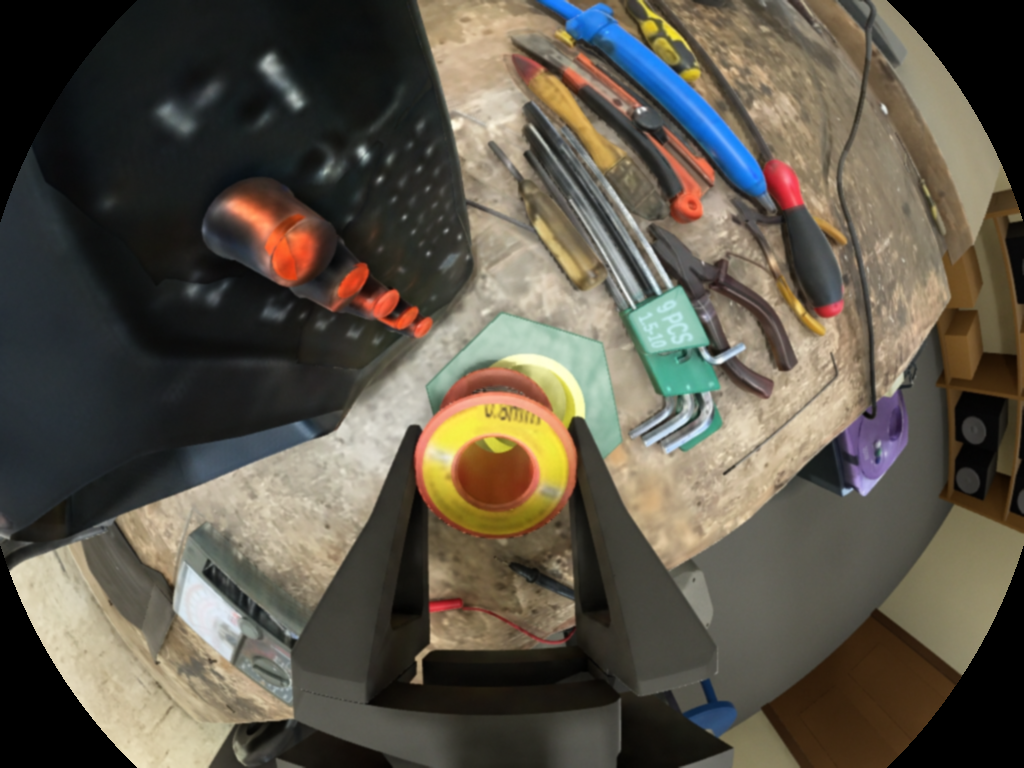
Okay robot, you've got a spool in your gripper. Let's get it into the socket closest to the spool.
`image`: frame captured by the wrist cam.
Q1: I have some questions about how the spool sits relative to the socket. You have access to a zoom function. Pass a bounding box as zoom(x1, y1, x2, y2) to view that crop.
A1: zoom(350, 240, 650, 540)
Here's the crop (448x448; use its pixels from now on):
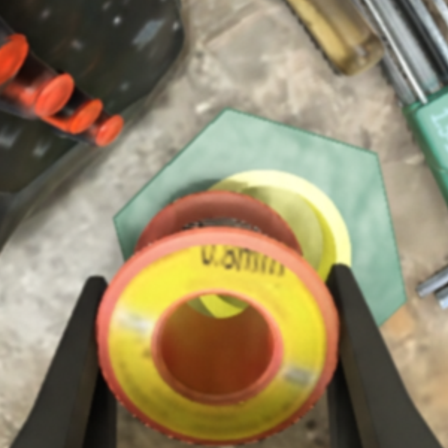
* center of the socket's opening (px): (264, 261)
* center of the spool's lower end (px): (218, 277)
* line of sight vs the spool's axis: 18°
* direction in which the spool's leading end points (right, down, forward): [-0.02, -0.20, 0.98]
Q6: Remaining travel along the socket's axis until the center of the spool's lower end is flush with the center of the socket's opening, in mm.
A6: Can't tell exactly from nearly end-on: roughly 16 to 34 mm. A look from the side would settle it.
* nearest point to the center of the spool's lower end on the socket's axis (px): (271, 282)
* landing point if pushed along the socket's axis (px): (220, 257)
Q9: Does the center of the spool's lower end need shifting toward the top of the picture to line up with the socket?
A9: no
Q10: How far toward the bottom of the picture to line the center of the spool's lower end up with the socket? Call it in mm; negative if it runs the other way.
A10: +1.3
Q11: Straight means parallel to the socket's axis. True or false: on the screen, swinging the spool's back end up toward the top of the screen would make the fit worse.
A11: False
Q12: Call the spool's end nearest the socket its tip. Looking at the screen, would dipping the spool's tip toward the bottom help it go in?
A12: Yes
